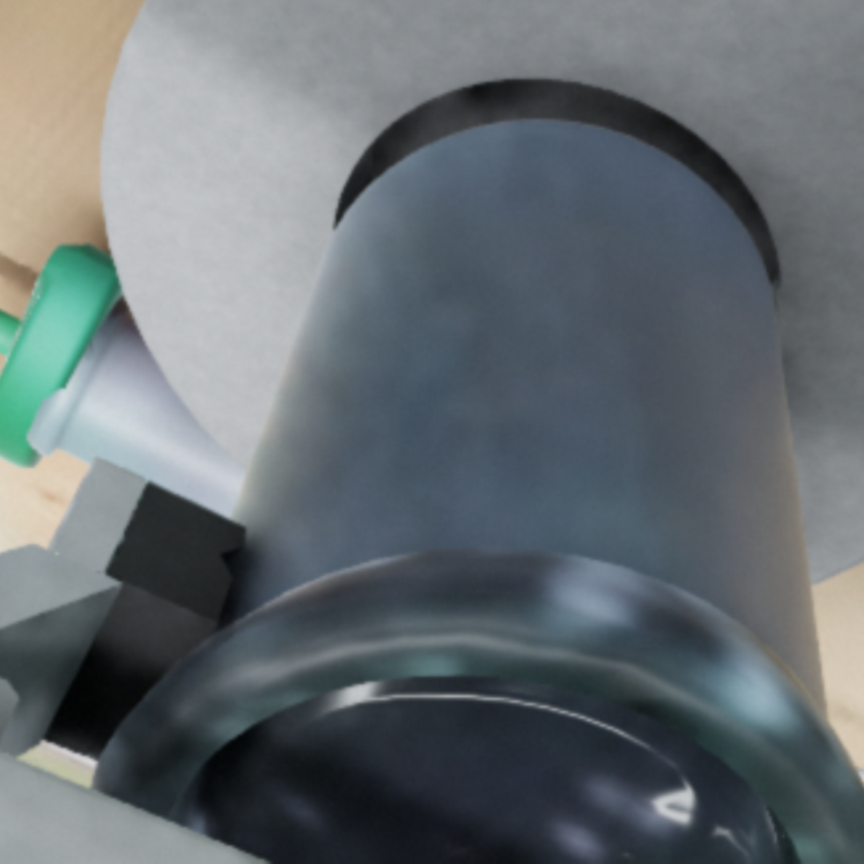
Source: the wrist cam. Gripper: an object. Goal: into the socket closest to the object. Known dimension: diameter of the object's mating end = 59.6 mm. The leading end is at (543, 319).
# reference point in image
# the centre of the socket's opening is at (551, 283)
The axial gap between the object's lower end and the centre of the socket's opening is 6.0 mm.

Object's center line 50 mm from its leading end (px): (518, 562)
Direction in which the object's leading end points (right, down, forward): [0.07, -0.53, 0.84]
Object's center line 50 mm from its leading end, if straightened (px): (457, 588)
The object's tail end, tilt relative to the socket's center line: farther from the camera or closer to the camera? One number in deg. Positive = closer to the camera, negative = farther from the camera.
7
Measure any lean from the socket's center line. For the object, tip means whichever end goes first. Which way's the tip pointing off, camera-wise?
Away from the camera.
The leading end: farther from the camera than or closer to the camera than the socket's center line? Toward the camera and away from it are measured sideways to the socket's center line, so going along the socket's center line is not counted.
Farther
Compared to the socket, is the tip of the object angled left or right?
Left.
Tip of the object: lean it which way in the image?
Right
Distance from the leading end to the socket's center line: 2 mm
